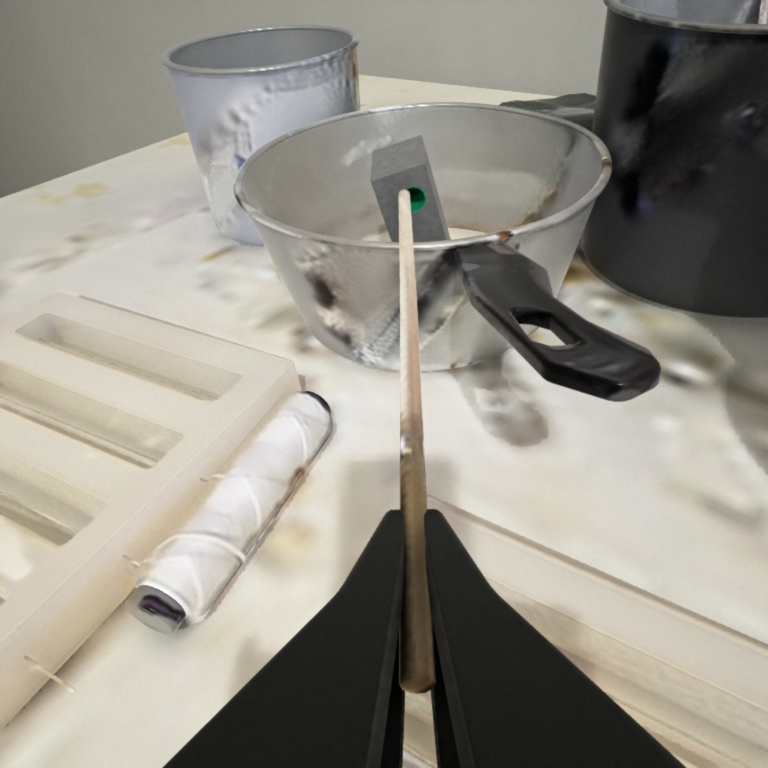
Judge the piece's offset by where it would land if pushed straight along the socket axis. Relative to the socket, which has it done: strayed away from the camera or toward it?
toward
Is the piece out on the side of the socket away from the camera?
No
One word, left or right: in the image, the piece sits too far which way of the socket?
left
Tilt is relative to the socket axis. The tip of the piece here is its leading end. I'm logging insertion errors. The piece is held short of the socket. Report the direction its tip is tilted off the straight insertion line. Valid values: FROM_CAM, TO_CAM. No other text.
FROM_CAM
